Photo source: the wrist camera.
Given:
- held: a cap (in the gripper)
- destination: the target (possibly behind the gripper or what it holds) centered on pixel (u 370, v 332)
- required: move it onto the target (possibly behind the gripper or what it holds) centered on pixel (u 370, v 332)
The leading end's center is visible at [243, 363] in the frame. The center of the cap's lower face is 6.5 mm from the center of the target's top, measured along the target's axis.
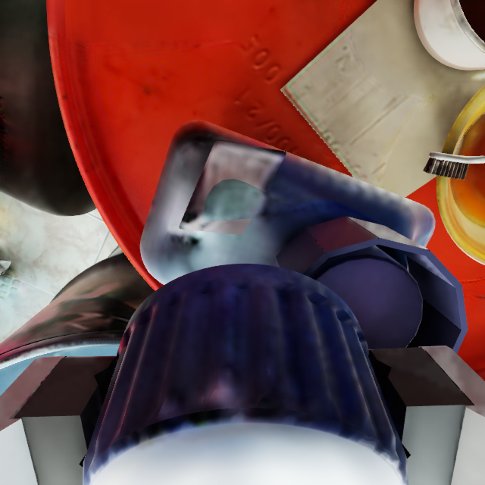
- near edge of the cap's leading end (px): [194, 271]
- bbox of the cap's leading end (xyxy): [122, 263, 362, 434]
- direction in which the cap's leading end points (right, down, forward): [-0.01, -0.50, 0.87]

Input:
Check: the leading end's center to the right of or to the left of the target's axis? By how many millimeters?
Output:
left, 27.5 mm

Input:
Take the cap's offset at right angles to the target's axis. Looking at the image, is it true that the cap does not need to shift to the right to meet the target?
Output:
No

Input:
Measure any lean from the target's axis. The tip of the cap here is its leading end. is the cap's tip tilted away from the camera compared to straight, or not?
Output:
no

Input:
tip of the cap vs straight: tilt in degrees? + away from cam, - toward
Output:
-14°

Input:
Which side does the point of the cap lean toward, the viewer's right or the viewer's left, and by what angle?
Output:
The viewer's right, 4°

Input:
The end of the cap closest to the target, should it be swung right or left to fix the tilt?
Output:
It should be swung left.
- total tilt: 14°
